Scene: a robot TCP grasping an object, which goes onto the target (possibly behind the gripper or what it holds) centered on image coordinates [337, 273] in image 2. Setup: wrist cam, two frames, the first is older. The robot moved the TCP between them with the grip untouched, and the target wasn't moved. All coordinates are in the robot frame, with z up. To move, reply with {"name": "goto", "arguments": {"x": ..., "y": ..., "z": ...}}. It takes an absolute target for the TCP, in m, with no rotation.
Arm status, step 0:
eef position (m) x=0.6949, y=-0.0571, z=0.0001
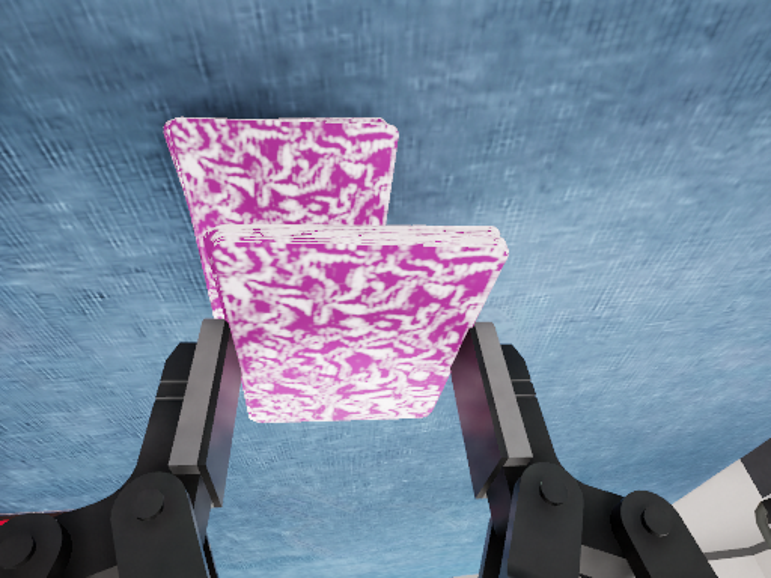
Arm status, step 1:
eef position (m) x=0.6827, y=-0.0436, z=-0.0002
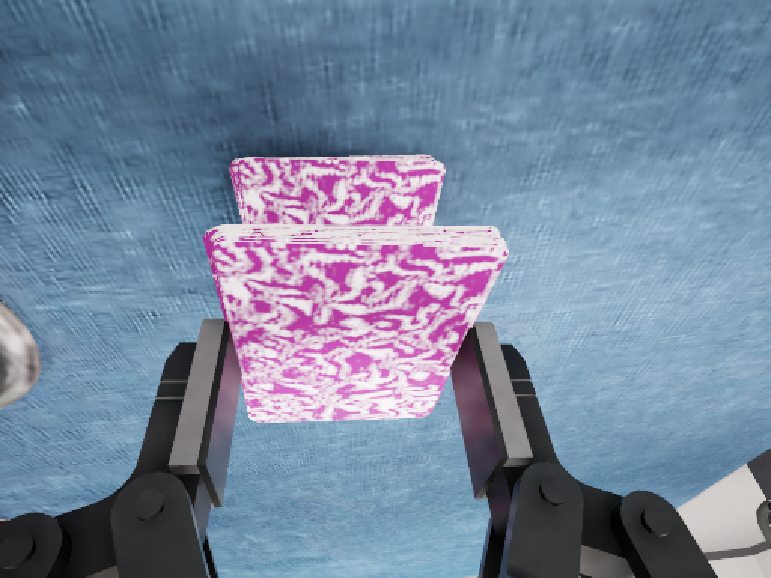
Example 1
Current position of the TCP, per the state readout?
x=0.6827, y=-0.0436, z=-0.0002
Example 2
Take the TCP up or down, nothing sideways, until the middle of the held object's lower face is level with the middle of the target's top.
{"name": "goto", "arguments": {"x": 0.6827, "y": -0.0436, "z": -0.0384}}
